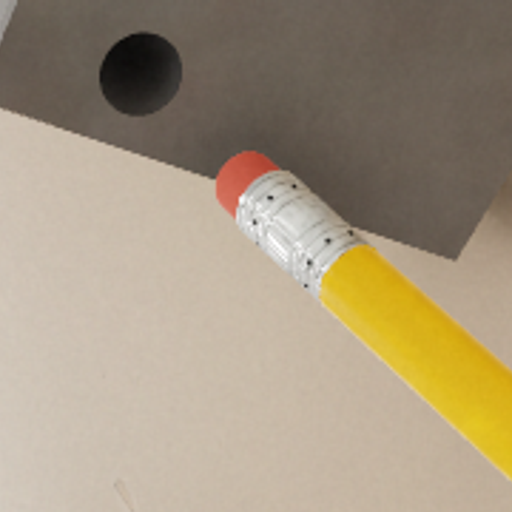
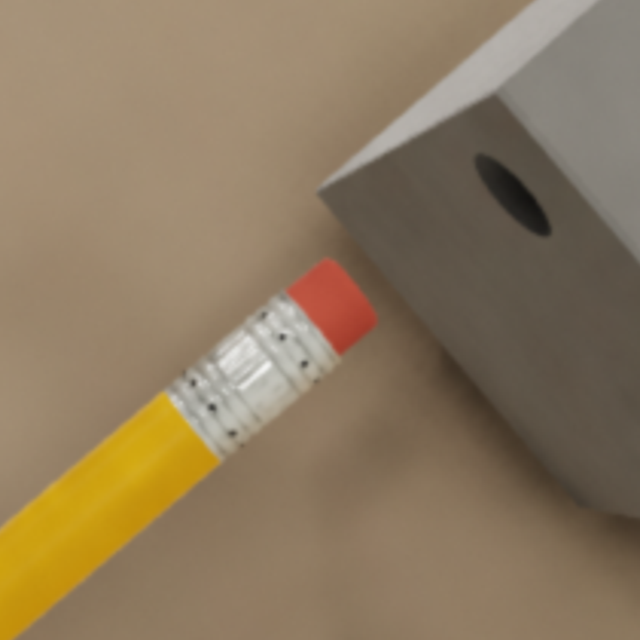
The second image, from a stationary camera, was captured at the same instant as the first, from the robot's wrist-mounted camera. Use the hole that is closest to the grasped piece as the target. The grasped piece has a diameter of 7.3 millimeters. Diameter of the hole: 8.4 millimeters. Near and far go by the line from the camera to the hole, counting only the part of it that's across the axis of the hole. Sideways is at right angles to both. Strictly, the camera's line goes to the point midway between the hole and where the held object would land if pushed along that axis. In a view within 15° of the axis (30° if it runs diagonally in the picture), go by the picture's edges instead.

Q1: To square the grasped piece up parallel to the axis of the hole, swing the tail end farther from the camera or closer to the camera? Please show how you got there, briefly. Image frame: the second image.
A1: If it were straight, the grasped piece would be seen about 79° from end-on
It's seen about 86° from end-on
Its tail end leans 86 - 79 = 7° farther from the camera, so its leading end points closer to the camera
Final answer: Closer

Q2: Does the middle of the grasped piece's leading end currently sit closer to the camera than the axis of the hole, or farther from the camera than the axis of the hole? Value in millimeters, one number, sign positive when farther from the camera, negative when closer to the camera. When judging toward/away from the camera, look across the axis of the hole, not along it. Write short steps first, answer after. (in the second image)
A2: The second image: leading end at x=355, y=287, hole at x=512, y=195
The first image: leading end at x=240, y=178, hole at x=141, y=75
Let g be the gap along the axis, d the offset away from the second image's camera, and s the offset downward in the second image
s ≈ -2.7 mm
In the second image it looks 14.0 mm out along the axis: 0.96 g + 0.28 d = 14.0
In the first image it looks 12.1 mm out along the axis: 0.59 g + 0.72 d - 0.36 s = 12.1
Solving: g = 13.2 mm, d = 4.6 mm
Final answer: 4.6

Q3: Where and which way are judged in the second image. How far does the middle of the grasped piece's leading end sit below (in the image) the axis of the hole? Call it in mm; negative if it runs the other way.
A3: -2.7
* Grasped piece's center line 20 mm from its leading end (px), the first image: x=372, y=299
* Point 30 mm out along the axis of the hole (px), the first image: x=310, y=240
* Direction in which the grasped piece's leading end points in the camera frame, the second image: [0.77, -0.63, 0.10]
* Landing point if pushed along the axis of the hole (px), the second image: x=477, y=179
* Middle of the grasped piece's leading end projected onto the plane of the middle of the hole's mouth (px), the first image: x=172, y=111
